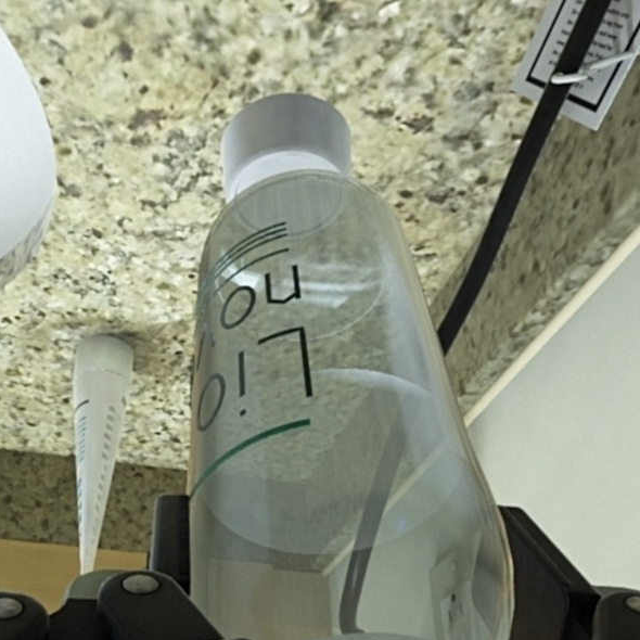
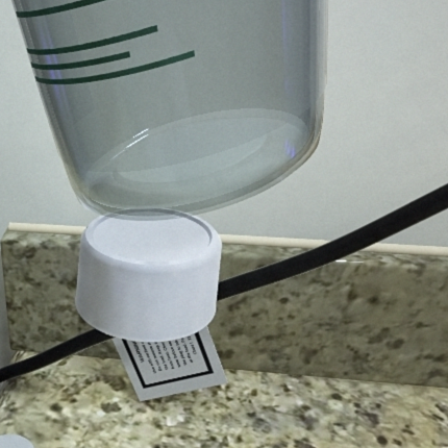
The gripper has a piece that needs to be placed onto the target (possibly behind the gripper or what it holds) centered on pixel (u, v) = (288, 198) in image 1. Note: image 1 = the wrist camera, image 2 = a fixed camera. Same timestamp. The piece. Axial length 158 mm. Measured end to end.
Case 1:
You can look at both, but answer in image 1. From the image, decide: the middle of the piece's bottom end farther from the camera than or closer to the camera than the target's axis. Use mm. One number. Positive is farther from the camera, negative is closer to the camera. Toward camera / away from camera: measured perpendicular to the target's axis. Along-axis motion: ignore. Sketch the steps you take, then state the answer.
Image 1: leading end at (302, 261), target at (288, 198)
Image 2: leading end at (190, 164), target at (151, 232)
Let g be the gap along the axis, d the offset away from image 1's camera, and s the offset to the right in image 1
s ≈ 3.1 mm
In image 1 it looks 16.5 mm out along the axis: 0.7 g + 0.72 d - 0.01 s = 16.5
In image 2 it looks 7.6 mm across the axis (right is positive): 0.95 d - 0.32 s = 7.6
Solving: g = 14.3 mm, d = 9.0 mm
=> +9.0
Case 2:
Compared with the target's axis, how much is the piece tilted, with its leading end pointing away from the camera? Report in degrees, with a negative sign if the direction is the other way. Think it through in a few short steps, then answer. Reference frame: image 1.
If it were straight, the piece would be seen about 48° from end-on
It's seen about 33° from end-on
Its rear end leans 48 - 33 = 15° closer to the camera, so its leading end points farther from the camera
=> +15
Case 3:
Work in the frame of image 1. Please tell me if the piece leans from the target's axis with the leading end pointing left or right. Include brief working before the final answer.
Leading end at (302, 261)
50 mm back along its center line: (317, 379)
If it were straight, that would be at (309, 416)
The difference has a component of 8.6 px right
At about 4.22 px/mm, that's 8.6 / 4.22 = 2.0 mm
Its rear end leans asin(2.0 / 50) = 2° that way, so its leading end points left
=> Left
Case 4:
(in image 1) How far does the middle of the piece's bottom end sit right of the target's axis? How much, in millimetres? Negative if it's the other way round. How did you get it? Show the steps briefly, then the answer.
Leading end at (302, 261), target at (288, 198)
Gap along the axis ≈ 14.4 mm
Pushed straight on, it lands at (300, 221)
Its miss has a component of 11.2 px right
Scale that way ≈ 3.64 px/mm
Offset = 11.2 / 3.64 = 3.1 mm
=> +3.1
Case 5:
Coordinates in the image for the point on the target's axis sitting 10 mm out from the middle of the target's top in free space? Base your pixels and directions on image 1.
(289, 225)
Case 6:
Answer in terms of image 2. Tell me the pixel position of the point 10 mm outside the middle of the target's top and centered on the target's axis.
(154, 191)
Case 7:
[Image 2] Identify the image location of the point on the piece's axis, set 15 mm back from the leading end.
(180, 96)
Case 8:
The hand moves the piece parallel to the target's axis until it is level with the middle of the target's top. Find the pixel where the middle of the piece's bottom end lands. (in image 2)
(182, 224)
